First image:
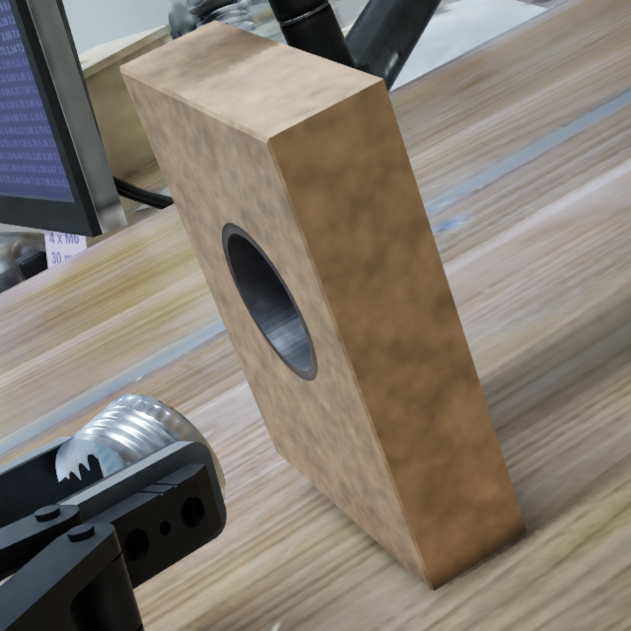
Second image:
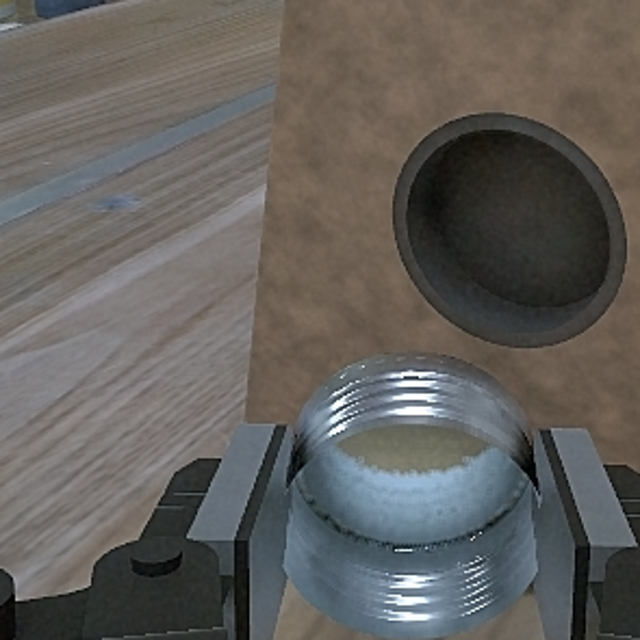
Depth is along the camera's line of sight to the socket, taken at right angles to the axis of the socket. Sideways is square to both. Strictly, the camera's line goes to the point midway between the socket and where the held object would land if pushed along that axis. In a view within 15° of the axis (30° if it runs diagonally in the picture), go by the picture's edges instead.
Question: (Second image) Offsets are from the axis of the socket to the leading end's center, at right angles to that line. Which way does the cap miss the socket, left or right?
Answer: right

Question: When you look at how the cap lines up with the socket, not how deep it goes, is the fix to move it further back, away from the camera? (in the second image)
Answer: No

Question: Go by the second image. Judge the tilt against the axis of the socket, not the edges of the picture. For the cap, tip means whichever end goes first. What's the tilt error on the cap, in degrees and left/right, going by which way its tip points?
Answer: 21.7° left
